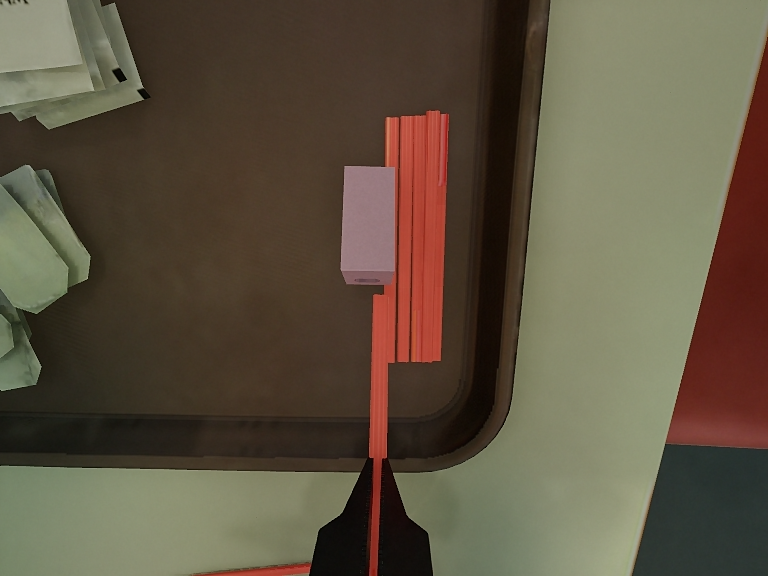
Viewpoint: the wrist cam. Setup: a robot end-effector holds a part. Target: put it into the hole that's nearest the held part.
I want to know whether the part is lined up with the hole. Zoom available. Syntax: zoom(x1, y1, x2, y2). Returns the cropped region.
zoom(340, 260, 440, 360)
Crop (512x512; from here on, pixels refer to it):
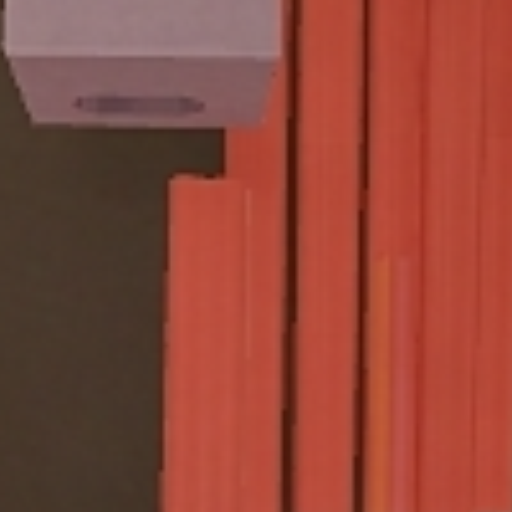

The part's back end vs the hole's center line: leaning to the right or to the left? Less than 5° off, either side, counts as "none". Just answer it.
none

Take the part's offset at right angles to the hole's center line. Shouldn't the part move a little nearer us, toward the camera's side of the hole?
Yes

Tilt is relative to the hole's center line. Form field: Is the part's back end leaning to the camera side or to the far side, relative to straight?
The back end leans 7° to the camera side.

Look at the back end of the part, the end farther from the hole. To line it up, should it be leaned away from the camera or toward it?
Away

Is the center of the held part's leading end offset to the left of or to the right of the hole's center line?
right

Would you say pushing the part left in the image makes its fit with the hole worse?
No
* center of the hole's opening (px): (138, 105)
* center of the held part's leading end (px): (209, 181)
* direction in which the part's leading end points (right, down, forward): [0.01, -0.95, 0.33]
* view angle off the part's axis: 72°
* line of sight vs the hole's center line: 77°
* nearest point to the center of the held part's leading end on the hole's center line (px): (137, 165)
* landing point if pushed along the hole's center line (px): (210, 124)
